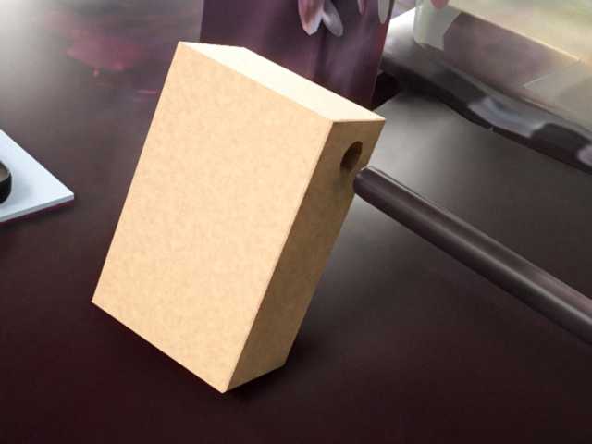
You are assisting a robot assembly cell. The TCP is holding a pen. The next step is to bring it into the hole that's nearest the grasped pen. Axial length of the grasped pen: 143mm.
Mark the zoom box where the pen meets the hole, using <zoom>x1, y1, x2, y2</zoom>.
<zoom>300, 80, 490, 270</zoom>
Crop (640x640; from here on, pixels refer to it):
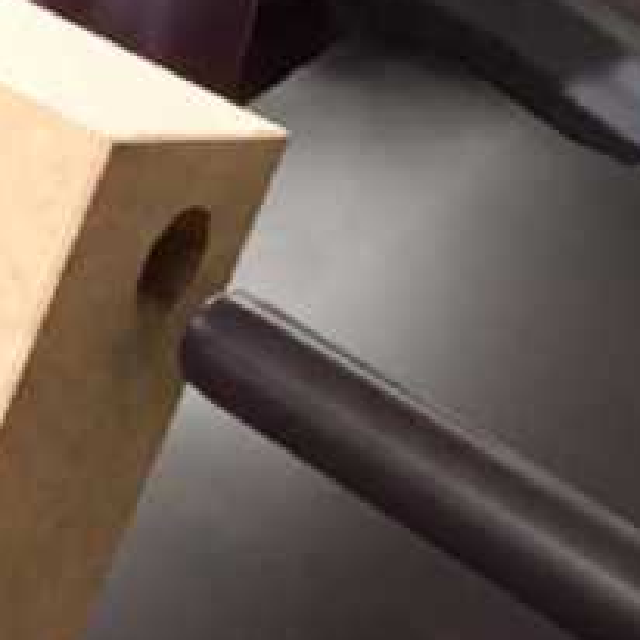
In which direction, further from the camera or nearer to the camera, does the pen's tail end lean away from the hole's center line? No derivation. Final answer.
Nearer
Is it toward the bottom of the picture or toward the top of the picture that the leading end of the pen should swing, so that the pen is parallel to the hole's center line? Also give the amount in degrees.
Down, 3°
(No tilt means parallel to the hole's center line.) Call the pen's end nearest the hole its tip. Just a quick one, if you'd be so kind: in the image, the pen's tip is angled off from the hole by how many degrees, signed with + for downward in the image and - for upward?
-3°
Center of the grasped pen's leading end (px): (207, 331)
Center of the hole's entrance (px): (172, 264)
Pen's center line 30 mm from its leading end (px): (528, 534)
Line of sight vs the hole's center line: 67°
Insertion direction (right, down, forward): [-0.79, -0.46, 0.40]
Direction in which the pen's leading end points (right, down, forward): [-0.72, -0.50, 0.48]
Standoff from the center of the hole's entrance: 5 mm
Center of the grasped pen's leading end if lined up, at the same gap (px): (230, 295)
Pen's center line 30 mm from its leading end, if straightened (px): (552, 517)
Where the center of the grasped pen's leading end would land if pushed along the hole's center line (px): (149, 300)
